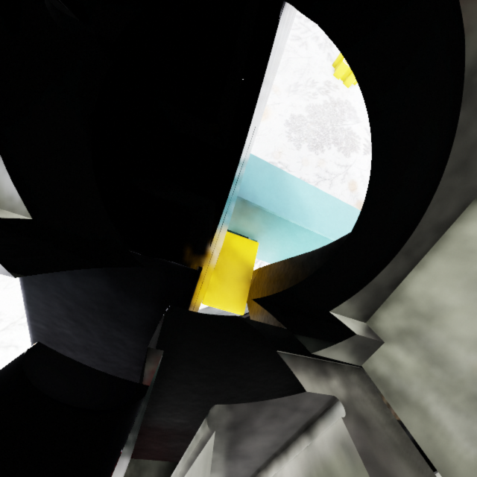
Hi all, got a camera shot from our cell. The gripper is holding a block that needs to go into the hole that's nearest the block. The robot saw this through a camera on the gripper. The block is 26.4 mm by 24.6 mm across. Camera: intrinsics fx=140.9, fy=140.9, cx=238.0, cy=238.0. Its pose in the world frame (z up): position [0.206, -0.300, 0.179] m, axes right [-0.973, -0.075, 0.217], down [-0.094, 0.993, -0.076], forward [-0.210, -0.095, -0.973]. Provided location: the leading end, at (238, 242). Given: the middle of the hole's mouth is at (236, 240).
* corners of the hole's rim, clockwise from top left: (225, 228), (257, 241), (245, 250), (218, 240)
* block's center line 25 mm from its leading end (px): (230, 271)
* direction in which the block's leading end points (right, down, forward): [0.25, -0.87, 0.43]
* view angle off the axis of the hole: 63.9°
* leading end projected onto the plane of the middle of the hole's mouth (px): (239, 239)
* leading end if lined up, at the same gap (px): (235, 243)
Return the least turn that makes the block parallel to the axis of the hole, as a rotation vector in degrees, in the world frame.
[2, -1, 0]
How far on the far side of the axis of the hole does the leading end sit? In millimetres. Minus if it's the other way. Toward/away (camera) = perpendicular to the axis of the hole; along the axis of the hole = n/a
-4.1
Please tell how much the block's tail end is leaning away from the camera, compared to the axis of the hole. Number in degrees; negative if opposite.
1.6
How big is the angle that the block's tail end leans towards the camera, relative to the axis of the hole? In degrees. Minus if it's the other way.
-1.6
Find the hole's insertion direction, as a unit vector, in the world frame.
[-0.24, -0.91, -0.33]
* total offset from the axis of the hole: 4.7 mm
